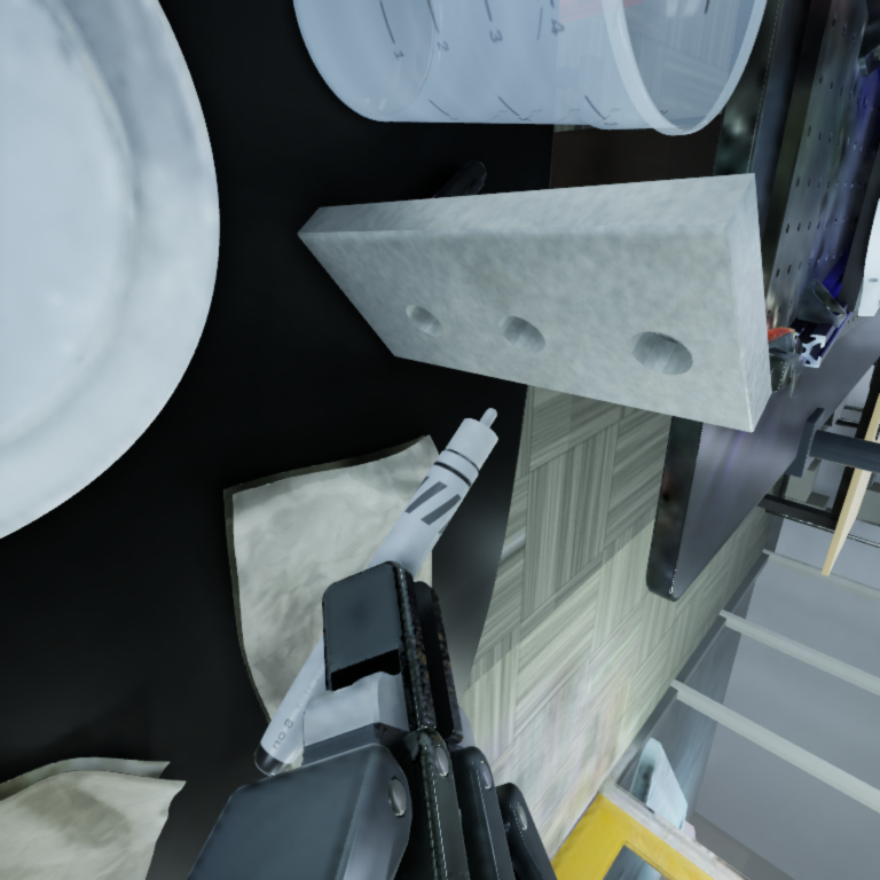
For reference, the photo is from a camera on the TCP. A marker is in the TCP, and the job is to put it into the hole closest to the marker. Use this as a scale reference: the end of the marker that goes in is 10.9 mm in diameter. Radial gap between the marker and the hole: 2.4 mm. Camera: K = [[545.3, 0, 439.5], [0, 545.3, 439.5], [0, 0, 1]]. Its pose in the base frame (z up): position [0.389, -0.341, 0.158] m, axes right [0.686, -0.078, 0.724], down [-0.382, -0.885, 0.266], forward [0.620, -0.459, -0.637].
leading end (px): (494, 409)
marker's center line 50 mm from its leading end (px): (396, 562)
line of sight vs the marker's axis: 68°
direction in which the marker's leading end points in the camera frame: [0.53, -0.80, 0.27]
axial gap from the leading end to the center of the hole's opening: 26.0 mm
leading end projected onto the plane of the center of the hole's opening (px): (538, 340)
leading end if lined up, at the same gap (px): (477, 402)
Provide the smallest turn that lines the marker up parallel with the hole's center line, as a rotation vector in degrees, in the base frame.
[0, 0, 0]
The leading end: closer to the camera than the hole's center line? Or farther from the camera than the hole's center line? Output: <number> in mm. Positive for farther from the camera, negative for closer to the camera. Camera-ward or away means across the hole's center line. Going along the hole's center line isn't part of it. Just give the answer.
-2.5
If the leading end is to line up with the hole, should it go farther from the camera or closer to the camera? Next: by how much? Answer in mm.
farther, 2.5 mm
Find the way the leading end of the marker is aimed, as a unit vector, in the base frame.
[0.84, 0.55, -0.01]
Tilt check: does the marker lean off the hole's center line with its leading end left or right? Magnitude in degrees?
0°
